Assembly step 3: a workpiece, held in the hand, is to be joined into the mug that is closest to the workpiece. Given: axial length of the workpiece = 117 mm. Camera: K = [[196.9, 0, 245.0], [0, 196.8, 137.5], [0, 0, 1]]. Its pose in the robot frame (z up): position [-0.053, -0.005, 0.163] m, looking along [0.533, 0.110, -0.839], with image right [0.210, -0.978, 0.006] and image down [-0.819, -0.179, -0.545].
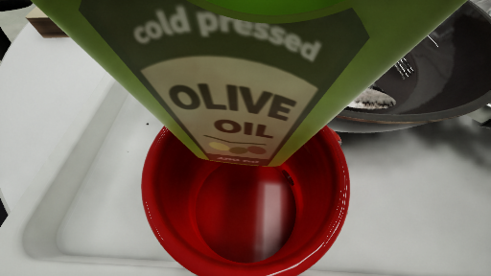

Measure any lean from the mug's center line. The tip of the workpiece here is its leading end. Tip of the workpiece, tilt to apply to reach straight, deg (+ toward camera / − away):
16°

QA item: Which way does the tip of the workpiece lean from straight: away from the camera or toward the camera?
The tip leans 16° away from the camera.

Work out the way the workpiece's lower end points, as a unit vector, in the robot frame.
[0.27, 0.07, -0.96]

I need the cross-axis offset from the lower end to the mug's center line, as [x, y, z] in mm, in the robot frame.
[-10.3, -3.7, 0.0]

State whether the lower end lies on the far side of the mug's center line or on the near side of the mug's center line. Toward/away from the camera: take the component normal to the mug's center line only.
far side

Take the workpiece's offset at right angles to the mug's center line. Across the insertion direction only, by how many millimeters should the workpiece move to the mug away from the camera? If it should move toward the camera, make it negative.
-10.9 mm

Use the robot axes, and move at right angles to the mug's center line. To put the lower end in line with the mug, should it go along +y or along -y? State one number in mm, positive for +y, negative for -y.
-3.7

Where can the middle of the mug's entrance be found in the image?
x=245, y=160

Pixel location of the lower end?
x=242, y=133

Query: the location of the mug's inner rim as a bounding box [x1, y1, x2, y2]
[150, 93, 339, 271]

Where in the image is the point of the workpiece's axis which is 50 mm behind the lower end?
x=241, y=58

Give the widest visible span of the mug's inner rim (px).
189 px

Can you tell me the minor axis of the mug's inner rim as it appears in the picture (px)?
176 px

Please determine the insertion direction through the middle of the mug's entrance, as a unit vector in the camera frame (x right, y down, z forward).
[-0.01, 0.54, 0.84]

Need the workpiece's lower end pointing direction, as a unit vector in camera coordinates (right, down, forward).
[-0.02, 0.29, 0.96]

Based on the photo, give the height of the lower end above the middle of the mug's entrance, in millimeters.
5.3 mm

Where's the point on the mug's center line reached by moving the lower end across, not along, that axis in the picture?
x=245, y=154

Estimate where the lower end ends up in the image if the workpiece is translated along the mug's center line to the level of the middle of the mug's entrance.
x=242, y=139

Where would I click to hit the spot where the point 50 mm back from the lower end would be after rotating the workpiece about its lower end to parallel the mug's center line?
x=240, y=15
